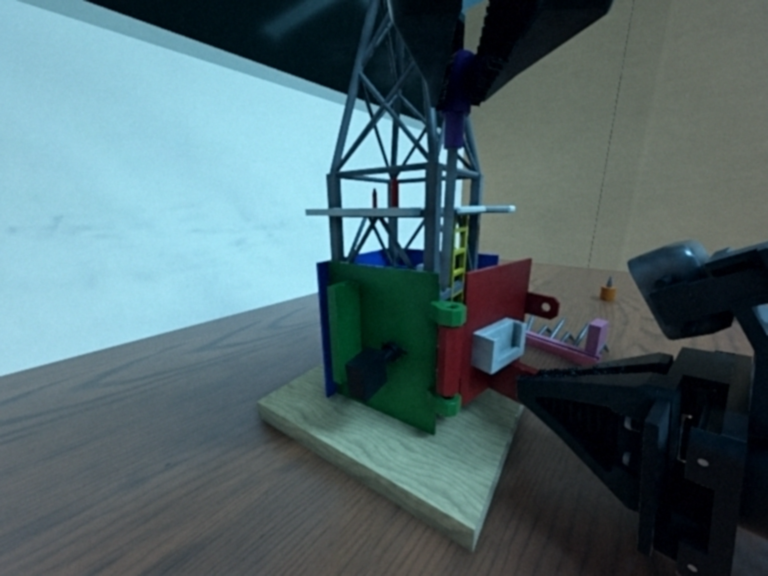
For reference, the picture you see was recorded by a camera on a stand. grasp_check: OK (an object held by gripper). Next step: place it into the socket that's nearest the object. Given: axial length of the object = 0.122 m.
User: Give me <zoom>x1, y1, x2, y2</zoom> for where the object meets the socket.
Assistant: <zoom>390, 230, 490, 330</zoom>
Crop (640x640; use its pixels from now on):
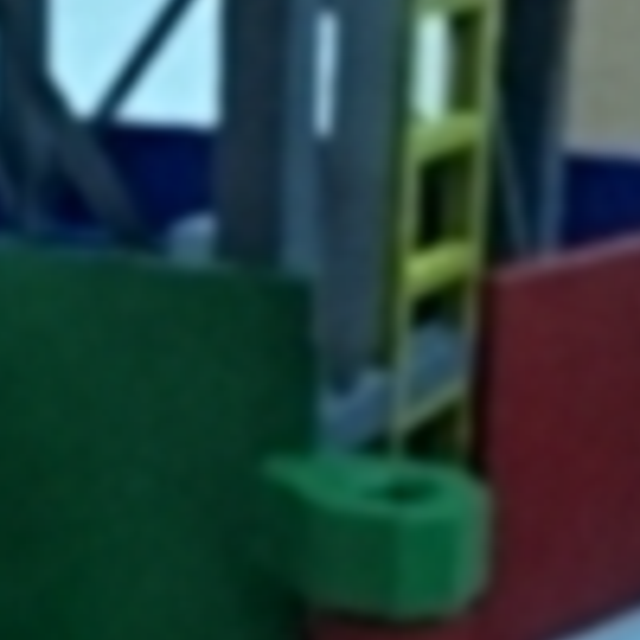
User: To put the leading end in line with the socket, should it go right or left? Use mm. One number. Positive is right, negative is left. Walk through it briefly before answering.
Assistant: Leading end at (341, 396), socket at (391, 486)
Gap along the axis ≈ 7.8 mm
Pushed straight in, it lands at (338, 474)
Its miss has a component of 53.1 px left
Scale that way ≈ 10.74 px/mm
Offset = 53.1 / 10.74 = 4.9 mm
Final answer: +4.9
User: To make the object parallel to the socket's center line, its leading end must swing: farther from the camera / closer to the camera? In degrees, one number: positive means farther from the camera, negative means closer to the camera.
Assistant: 0
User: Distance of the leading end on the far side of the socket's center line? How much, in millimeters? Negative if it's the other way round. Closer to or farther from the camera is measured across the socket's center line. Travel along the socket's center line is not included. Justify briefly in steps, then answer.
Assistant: Leading end at (341, 396), socket at (391, 486)
Gap along the axis ≈ 7.8 mm
Pushed straight in, it lands at (338, 474)
Its miss has a component of 9.7 px farther from the camera
Scale that way ≈ 3.29 px/mm
Offset = 9.7 / 3.29 = 2.9 mm
Final answer: +2.9
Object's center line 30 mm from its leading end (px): (362, 79)
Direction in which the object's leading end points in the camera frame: [-0.01, 0.96, 0.27]
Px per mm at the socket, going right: 10.9
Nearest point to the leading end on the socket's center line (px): (395, 407)
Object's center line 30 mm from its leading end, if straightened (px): (354, 79)
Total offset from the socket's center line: 5.8 mm
